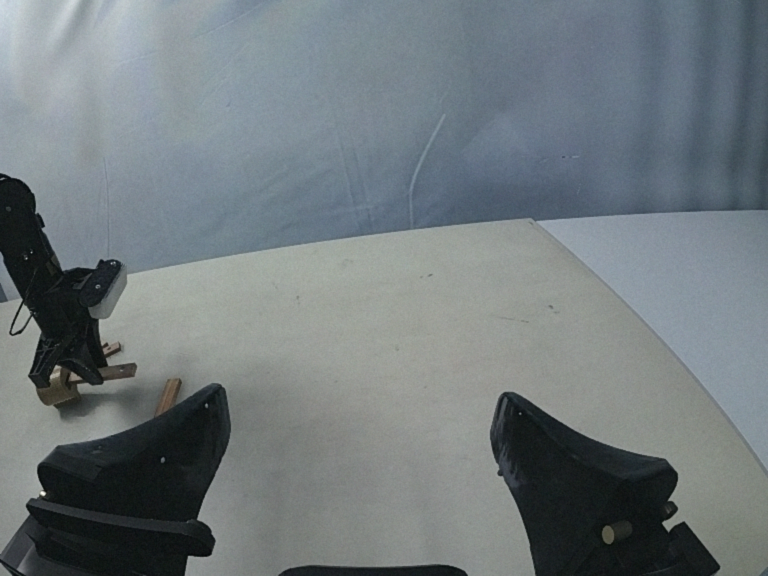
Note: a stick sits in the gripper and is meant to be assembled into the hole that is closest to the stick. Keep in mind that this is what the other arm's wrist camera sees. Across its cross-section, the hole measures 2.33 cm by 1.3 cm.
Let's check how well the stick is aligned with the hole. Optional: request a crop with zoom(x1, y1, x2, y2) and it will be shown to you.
zoom(30, 320, 130, 420)
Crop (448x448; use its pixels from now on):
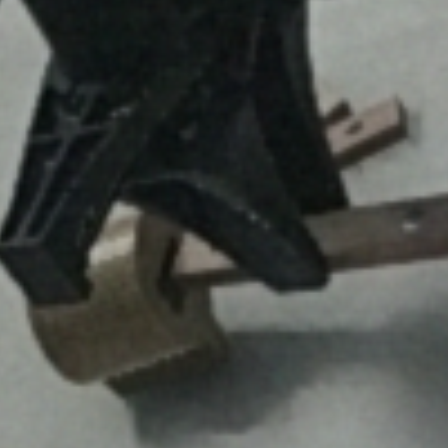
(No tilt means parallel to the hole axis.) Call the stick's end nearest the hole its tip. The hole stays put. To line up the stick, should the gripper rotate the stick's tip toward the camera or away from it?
Rotate the tip 11° toward the camera.
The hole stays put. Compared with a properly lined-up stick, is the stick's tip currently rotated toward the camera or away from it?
The tip is rotated 11° away from the camera.
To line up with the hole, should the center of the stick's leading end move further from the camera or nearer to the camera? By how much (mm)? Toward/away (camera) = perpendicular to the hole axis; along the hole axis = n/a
Hard to tell from this view: somewhere between 7 mm nearer and 6 mm further. I'd look again from closer, or from another side.
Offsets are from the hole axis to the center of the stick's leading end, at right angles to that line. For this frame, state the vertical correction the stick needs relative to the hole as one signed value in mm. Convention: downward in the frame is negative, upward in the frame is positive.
-3 mm
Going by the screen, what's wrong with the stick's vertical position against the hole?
It's high
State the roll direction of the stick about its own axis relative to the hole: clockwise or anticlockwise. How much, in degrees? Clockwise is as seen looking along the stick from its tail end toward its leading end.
Unclear from this view: somewhere between 11° clockwise and 23° anticlockwise. I'd look again from closer, or from another side.
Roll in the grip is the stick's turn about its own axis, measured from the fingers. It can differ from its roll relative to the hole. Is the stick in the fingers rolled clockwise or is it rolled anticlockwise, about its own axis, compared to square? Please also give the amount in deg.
Unclear from this view: somewhere between 4° clockwise and 30° anticlockwise. A closer look or another angle would help.
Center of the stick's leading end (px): [184, 260]
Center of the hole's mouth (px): [174, 276]
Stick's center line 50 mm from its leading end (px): [305, 244]
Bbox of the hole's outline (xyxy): [155, 234, 193, 319]
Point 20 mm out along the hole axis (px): [224, 258]
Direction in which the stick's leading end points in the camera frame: [-0.97, 0.18, -0.17]
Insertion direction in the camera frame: [-0.88, 0.31, -0.35]
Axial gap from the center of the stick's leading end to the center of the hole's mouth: 5 mm
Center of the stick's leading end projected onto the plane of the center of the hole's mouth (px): [171, 265]
